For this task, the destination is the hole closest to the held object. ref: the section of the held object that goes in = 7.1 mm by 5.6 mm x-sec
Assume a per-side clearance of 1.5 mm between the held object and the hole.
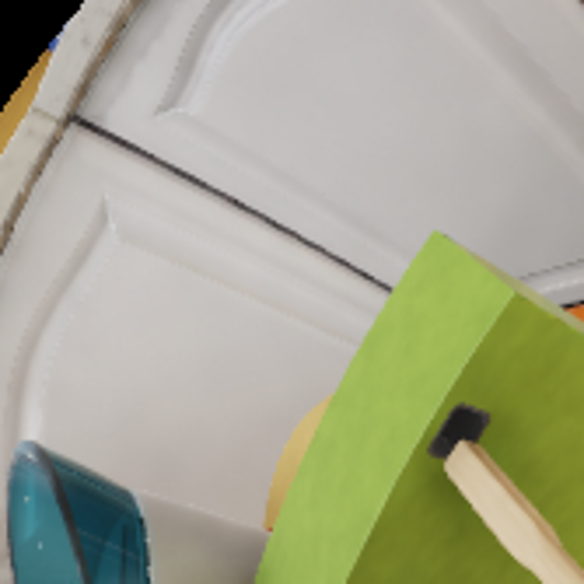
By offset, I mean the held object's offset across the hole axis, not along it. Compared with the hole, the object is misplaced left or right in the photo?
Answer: Left

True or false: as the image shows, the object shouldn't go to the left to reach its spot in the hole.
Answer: True

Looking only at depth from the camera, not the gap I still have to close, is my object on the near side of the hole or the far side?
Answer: It's on the far side.

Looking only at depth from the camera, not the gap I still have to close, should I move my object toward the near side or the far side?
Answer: Toward the near side.
